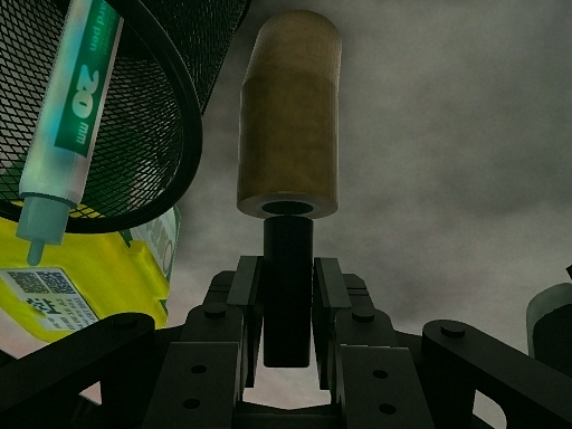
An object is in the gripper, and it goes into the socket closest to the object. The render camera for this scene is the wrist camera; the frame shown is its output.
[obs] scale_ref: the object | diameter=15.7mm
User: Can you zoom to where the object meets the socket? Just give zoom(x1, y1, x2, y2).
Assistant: zoom(180, 170, 430, 420)
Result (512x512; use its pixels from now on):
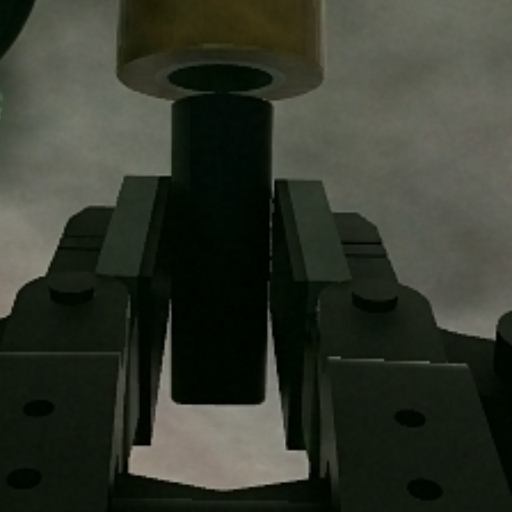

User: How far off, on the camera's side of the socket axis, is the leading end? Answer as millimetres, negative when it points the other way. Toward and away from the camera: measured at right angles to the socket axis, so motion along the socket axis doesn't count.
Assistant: +9.7

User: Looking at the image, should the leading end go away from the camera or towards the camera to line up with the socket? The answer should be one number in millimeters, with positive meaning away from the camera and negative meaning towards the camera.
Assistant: +9.7
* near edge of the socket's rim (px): (220, 64)
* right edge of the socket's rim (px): (273, 79)
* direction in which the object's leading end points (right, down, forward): [0.02, -0.97, 0.26]
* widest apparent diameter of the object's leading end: 103 px
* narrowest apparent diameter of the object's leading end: 25 px
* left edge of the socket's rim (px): (167, 78)
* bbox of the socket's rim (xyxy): [167, 64, 273, 92]
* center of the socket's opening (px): (220, 79)
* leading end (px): (222, 106)
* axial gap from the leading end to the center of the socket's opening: 7.0 mm
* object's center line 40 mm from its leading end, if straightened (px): (218, 378)

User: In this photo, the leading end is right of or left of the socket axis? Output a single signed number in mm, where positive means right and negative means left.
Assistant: +0.4
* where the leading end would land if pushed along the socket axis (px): (223, 62)
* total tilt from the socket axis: 0.1 degrees
